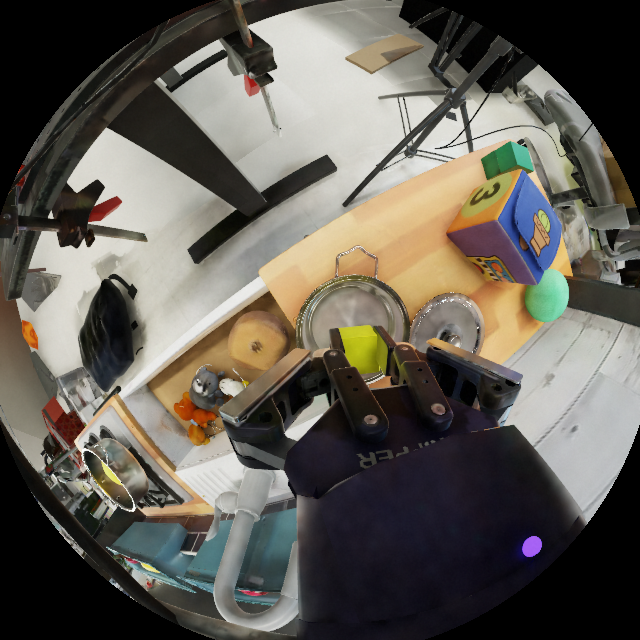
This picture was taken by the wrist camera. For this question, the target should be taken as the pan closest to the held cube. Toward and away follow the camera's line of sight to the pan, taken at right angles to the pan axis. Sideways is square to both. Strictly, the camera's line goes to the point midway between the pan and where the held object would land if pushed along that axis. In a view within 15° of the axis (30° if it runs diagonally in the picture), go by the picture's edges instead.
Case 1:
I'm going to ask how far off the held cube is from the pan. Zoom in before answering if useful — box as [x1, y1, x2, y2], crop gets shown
[240, 210, 440, 410]
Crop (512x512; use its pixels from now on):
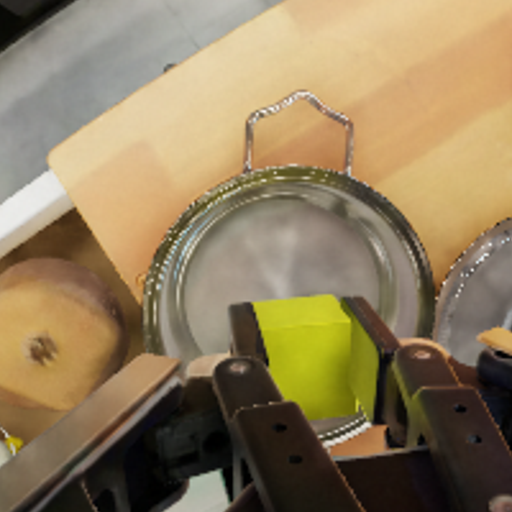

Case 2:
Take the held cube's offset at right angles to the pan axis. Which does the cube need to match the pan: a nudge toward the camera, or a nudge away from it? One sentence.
It needs a nudge toward the camera.

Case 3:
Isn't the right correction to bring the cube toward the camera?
Yes

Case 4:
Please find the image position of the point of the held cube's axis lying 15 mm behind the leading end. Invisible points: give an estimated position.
(298, 359)

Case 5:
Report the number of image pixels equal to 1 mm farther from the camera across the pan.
2.9

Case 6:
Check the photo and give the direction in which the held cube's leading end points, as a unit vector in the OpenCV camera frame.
[-0.03, -0.25, 0.97]

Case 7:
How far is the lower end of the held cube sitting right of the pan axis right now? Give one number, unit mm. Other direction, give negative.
-4.2

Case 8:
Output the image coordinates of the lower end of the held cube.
(290, 341)

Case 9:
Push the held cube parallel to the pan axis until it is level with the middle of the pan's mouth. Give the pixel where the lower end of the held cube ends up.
(286, 333)

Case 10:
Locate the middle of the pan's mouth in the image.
(293, 318)

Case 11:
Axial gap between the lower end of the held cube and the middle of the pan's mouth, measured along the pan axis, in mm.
Unclear from this far: about 0 to 20 mm. A closer look would help.

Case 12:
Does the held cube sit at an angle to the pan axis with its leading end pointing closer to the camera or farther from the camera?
Closer

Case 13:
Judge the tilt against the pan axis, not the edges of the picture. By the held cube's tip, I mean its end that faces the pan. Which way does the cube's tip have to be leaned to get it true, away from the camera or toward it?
Away

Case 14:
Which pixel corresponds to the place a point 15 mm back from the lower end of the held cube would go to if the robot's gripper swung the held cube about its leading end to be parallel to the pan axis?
(296, 356)

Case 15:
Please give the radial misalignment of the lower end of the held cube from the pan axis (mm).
5.5
